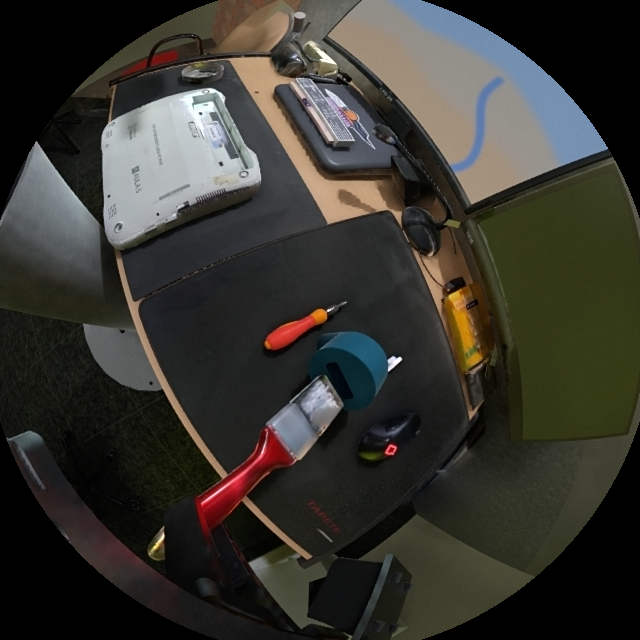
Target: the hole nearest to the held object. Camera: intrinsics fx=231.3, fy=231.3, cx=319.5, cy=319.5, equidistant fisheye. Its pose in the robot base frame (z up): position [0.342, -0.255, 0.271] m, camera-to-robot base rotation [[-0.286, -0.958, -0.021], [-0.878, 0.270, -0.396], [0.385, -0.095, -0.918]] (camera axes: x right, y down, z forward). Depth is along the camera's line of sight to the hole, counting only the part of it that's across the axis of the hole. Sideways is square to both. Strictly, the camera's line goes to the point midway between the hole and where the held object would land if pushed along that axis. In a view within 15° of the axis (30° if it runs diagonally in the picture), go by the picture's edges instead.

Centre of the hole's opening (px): (339, 381)
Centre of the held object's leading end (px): (332, 390)
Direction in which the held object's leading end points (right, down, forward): [0.52, -0.32, 0.79]
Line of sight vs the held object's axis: 47 deg
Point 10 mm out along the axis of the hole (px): (334, 387)
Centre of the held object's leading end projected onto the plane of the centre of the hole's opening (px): (335, 386)
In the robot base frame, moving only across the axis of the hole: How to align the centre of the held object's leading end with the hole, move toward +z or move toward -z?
+z
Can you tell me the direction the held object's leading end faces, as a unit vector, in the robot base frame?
[0.14, -0.86, -0.49]
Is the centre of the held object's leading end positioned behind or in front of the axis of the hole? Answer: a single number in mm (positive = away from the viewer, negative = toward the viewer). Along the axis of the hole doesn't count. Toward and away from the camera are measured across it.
9.7
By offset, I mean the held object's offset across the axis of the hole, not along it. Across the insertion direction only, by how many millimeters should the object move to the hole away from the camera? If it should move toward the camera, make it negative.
-9.7 mm
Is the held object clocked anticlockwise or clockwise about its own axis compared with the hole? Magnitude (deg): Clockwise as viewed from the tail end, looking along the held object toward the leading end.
Anticlockwise, 6 deg
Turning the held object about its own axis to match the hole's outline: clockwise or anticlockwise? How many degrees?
Clockwise, 6 deg
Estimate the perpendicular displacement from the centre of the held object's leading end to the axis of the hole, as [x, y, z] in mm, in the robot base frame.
[5.6, -3.0, 7.4]
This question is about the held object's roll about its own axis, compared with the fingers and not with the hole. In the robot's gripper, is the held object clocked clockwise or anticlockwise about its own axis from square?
Anticlockwise
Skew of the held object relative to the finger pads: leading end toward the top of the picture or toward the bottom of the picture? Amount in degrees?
0 deg
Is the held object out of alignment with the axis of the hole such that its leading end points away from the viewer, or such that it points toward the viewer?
Away
